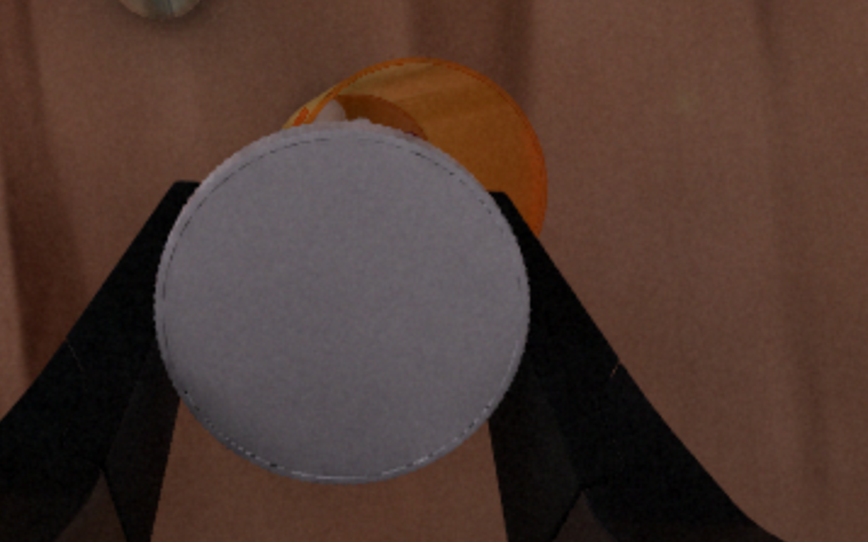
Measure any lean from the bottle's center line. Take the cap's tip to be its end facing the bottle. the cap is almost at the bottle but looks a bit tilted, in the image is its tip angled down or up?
its tip is angled up.

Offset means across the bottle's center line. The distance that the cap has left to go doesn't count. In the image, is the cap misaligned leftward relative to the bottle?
Yes

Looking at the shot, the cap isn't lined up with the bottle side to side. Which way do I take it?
Right

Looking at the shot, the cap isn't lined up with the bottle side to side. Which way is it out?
Left

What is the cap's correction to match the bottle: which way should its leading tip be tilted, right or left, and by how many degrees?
Left, 6 degrees

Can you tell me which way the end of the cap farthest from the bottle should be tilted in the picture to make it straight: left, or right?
Right

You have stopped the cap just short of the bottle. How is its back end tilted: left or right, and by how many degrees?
Left, 6°

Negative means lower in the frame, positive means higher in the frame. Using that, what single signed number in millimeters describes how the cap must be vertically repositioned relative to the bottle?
+12.6 mm
